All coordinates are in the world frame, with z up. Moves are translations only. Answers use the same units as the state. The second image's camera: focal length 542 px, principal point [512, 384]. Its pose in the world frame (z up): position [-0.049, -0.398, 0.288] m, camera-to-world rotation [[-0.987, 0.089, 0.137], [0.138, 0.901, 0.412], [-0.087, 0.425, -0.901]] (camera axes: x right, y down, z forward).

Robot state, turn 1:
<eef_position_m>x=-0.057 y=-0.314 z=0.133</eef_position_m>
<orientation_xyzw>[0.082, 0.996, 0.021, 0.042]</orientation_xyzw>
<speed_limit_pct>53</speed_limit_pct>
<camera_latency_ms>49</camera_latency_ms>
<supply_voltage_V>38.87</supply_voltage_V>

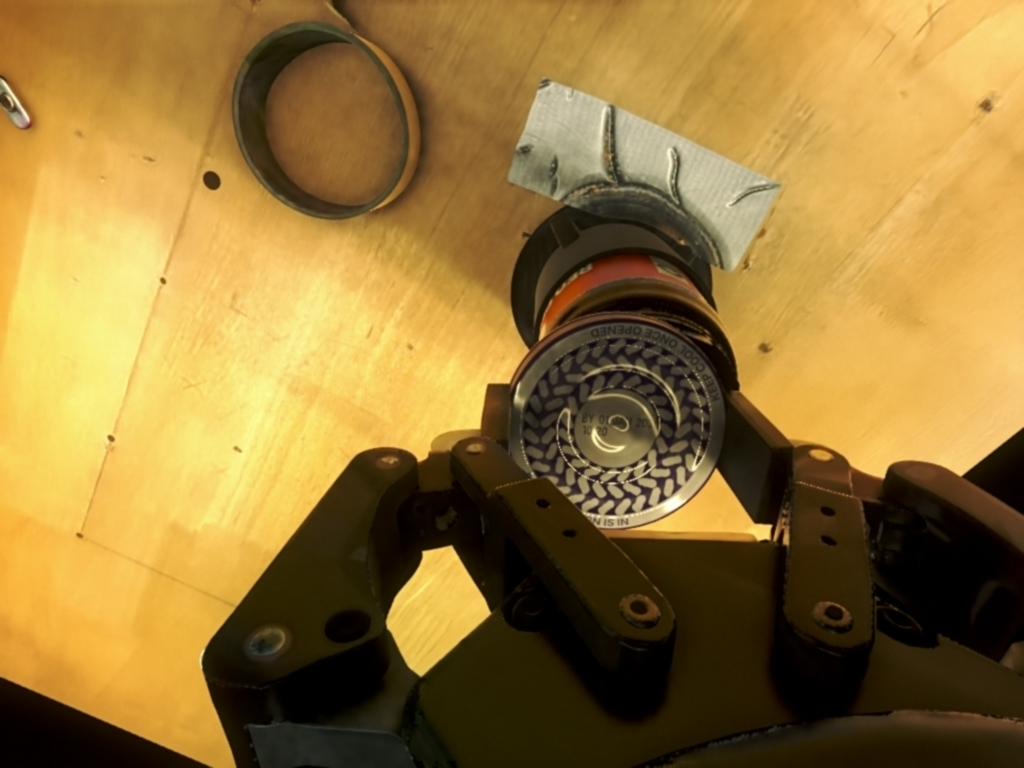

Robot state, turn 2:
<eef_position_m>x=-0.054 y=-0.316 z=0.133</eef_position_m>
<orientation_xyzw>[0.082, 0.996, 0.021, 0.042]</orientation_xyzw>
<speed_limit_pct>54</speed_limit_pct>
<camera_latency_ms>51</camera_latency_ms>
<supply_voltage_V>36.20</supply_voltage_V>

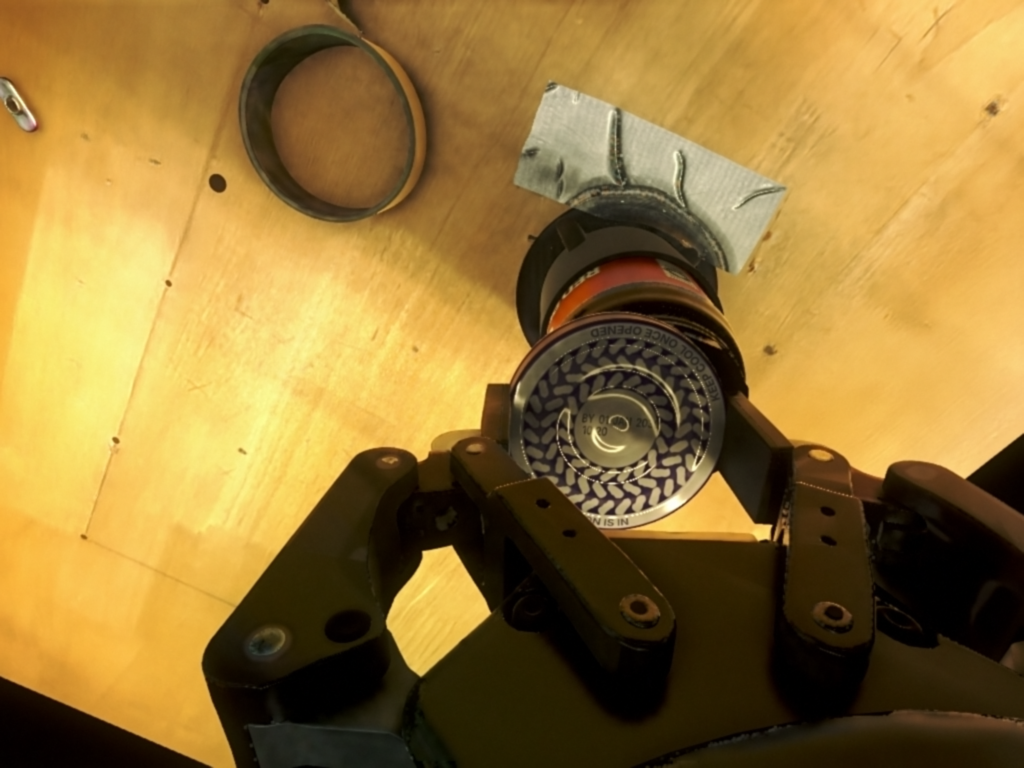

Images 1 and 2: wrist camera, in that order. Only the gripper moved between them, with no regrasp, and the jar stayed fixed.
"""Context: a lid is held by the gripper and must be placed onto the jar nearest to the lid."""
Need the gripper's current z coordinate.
0.133
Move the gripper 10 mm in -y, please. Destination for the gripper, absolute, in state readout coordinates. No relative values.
x=-0.054 y=-0.326 z=0.133
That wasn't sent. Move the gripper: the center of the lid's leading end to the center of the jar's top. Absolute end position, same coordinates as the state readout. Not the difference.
x=-0.067 y=-0.311 z=0.126
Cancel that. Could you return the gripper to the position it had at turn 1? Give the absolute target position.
x=-0.057 y=-0.314 z=0.133
